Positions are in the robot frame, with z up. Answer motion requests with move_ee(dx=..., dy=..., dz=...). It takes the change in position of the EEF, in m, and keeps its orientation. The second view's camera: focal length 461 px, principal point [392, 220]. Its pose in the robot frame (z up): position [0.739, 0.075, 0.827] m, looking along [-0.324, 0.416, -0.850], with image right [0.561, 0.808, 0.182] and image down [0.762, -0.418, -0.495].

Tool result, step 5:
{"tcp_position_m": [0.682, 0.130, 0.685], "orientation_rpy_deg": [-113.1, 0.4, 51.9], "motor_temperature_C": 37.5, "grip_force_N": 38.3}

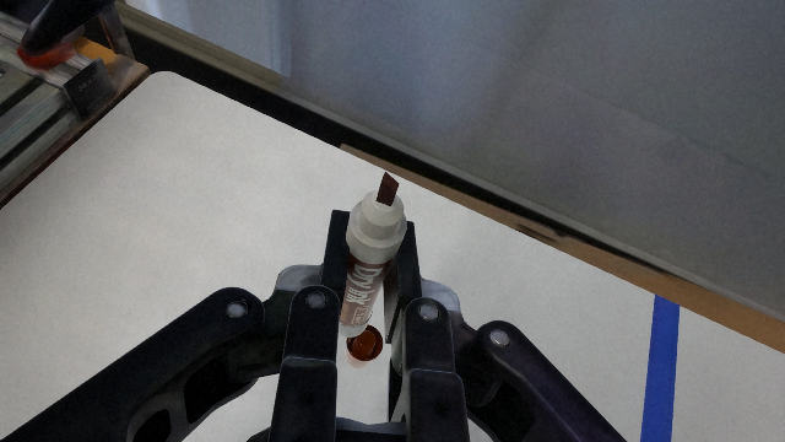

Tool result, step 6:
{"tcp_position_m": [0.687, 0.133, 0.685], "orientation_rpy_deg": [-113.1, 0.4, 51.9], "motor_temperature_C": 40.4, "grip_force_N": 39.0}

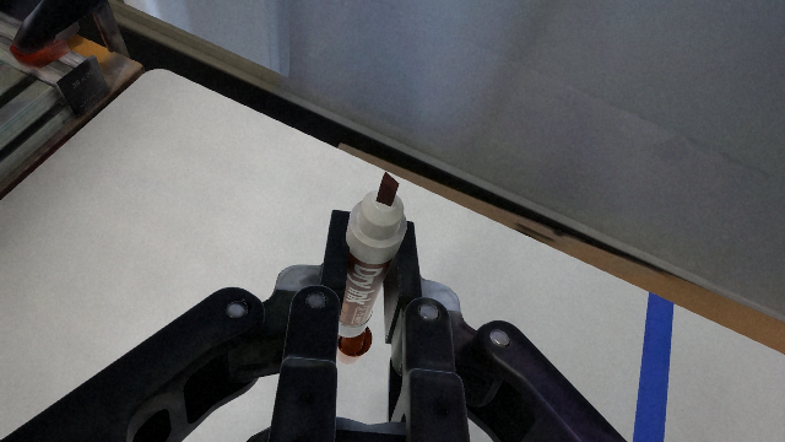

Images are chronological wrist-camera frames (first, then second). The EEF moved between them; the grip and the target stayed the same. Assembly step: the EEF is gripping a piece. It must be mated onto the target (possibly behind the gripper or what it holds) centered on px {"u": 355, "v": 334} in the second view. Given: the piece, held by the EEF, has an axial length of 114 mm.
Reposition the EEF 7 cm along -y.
move_ee(dx=0.000, dy=-0.070, dz=0.000)

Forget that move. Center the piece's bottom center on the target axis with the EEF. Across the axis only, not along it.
move_ee(dx=0.006, dy=0.001, dz=0.000)

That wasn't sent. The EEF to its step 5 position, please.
move_ee(dx=-0.005, dy=-0.003, dz=0.000)
